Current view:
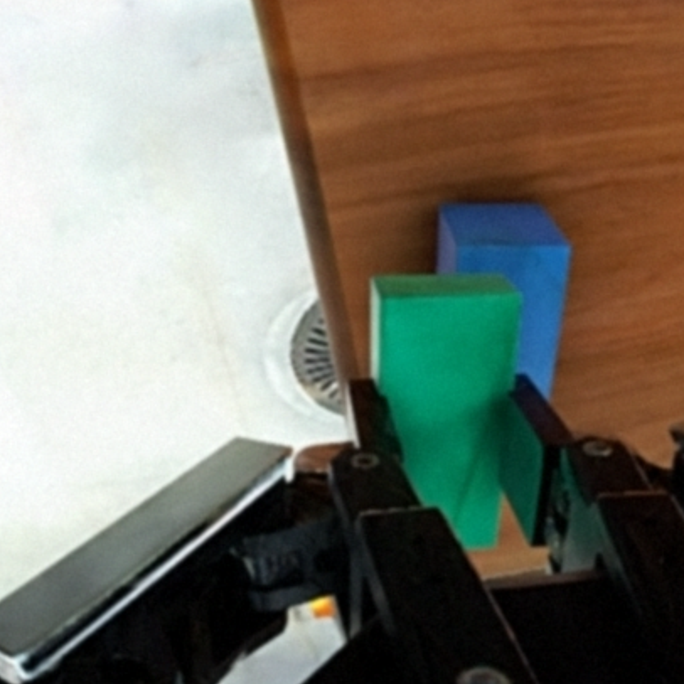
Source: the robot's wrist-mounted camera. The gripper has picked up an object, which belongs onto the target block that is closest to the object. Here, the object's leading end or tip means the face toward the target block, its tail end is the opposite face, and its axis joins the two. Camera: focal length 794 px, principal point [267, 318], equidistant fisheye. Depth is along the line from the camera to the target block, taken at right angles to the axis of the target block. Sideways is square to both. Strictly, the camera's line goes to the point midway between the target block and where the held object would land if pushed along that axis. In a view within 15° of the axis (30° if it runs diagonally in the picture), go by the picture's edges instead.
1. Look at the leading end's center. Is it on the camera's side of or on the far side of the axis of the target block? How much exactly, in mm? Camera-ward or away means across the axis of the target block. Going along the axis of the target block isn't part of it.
camera's side, 12.9 mm
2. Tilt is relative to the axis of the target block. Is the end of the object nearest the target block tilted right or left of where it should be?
left
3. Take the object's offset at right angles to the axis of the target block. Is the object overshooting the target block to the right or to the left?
left
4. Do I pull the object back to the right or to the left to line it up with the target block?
right
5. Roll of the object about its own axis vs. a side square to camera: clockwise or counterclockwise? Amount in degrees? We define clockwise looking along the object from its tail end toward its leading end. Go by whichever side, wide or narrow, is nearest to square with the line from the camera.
clockwise, 21.9°
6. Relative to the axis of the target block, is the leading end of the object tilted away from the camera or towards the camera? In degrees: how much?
away, 7.5°
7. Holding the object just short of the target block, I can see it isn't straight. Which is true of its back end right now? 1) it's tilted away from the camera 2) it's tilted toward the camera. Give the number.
2
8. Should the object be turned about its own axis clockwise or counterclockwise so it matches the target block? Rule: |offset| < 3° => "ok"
ok
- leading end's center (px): [432, 403]
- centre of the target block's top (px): [505, 351]
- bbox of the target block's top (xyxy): [441, 245, 573, 444]
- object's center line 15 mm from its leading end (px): [444, 435]
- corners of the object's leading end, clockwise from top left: [370, 274], [502, 271], [481, 512], [366, 518]
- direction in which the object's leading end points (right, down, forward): [0.01, -0.34, 0.94]
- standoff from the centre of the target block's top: 30.0 mm
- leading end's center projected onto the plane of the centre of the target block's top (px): [416, 335]
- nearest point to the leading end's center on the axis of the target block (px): [531, 419]
